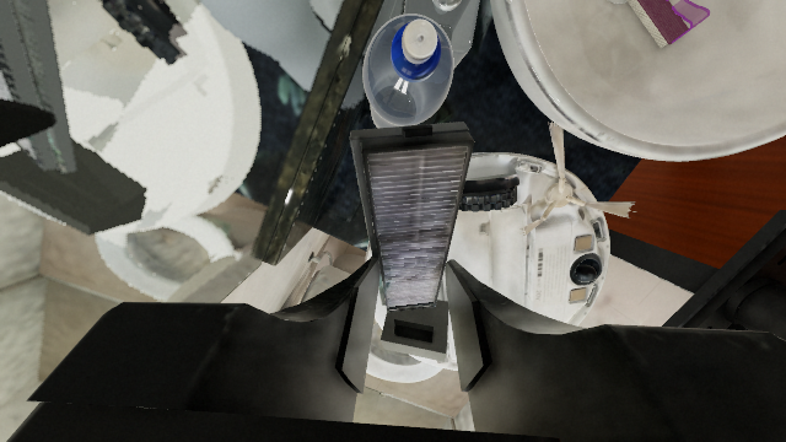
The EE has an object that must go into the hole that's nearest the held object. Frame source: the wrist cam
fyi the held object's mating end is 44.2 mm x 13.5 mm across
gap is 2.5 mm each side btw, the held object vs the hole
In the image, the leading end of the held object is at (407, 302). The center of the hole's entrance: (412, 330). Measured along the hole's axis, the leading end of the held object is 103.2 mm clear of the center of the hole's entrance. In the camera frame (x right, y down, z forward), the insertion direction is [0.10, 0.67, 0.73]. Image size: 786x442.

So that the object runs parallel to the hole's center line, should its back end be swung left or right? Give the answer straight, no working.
Left
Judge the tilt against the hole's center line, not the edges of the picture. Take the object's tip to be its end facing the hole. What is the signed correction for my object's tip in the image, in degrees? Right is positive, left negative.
3°
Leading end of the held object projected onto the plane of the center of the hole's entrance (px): (412, 339)
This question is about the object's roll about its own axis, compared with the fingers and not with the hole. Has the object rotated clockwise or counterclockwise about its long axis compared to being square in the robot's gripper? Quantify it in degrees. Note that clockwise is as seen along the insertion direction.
Counterclockwise, 9°
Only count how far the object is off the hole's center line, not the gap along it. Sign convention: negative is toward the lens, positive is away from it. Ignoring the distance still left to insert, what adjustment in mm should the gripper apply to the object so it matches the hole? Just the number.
10.0
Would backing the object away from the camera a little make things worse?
No
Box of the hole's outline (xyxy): [392, 319, 433, 342]
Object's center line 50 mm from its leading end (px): (408, 272)
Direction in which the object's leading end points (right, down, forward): [0.04, 0.67, 0.74]
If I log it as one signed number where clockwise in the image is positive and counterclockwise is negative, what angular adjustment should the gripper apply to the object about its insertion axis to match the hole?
18°
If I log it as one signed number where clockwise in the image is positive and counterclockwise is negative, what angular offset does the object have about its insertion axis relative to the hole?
-18°
